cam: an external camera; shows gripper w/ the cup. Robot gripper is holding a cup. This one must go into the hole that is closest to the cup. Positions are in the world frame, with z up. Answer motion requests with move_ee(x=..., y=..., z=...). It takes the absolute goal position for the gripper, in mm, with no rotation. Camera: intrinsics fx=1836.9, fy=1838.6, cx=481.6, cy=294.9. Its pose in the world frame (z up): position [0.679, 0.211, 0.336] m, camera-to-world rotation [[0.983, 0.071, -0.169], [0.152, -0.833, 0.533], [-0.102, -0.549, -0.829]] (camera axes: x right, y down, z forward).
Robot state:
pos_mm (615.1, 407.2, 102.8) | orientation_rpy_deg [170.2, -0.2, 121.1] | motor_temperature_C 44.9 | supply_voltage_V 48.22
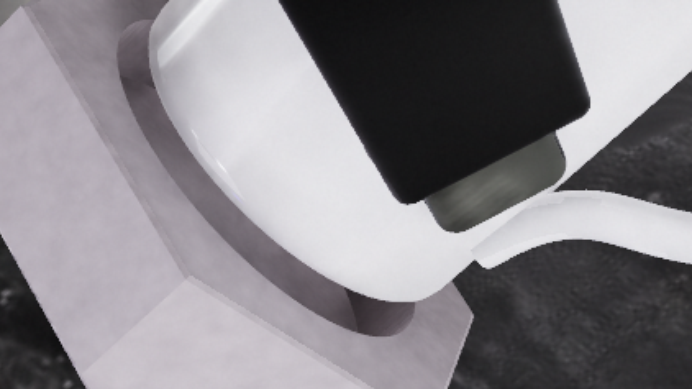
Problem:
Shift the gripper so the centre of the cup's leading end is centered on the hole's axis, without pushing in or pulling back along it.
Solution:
move_ee(x=614.8, y=406.1, z=104.1)

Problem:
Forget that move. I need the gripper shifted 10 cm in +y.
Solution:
move_ee(x=615.1, y=507.2, z=102.8)
